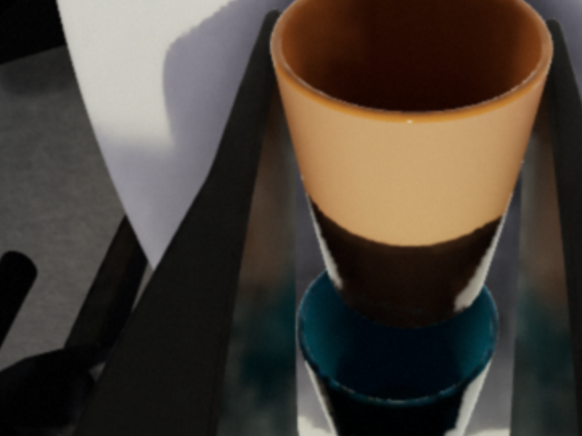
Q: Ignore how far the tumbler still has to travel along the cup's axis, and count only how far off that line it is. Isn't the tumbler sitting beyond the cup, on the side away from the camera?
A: Yes
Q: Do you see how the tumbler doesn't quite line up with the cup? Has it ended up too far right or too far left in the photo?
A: It's ended up too far right.
